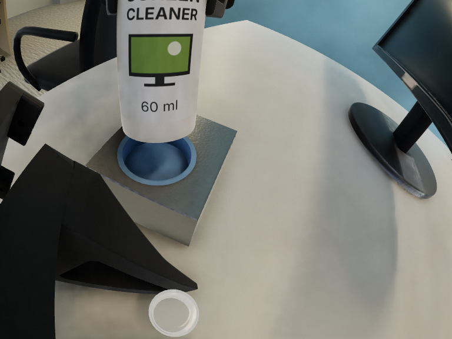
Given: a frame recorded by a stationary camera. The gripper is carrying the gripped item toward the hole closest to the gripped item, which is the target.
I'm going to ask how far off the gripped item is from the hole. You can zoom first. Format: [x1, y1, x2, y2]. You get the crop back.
[20, 0, 280, 260]
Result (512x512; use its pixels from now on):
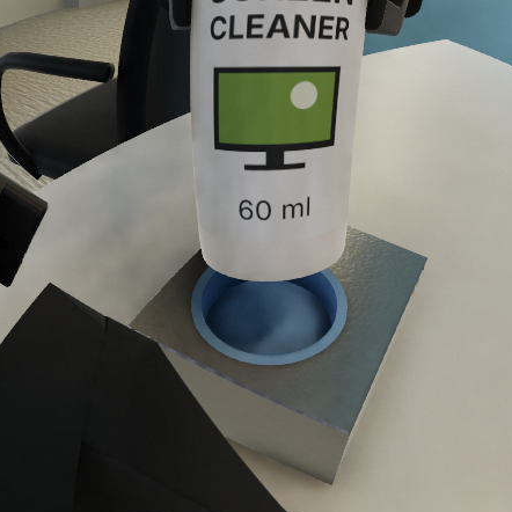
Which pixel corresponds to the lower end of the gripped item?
(273, 245)
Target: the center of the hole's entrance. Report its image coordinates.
(269, 299)
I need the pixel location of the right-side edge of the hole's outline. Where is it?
(337, 302)
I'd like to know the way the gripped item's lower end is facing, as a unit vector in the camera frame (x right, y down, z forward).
[-0.13, 0.78, 0.61]
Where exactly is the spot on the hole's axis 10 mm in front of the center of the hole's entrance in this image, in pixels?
(271, 273)
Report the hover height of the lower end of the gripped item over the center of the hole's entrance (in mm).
19.6 mm
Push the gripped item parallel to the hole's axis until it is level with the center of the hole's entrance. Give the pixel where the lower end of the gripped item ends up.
(269, 299)
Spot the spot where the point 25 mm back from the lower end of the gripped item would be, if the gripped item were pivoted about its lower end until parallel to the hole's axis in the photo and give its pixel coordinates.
(281, 156)
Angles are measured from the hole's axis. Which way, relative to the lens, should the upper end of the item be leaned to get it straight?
Toward the lens
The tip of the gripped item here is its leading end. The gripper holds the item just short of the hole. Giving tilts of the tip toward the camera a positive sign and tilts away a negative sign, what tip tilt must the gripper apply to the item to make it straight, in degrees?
-13°
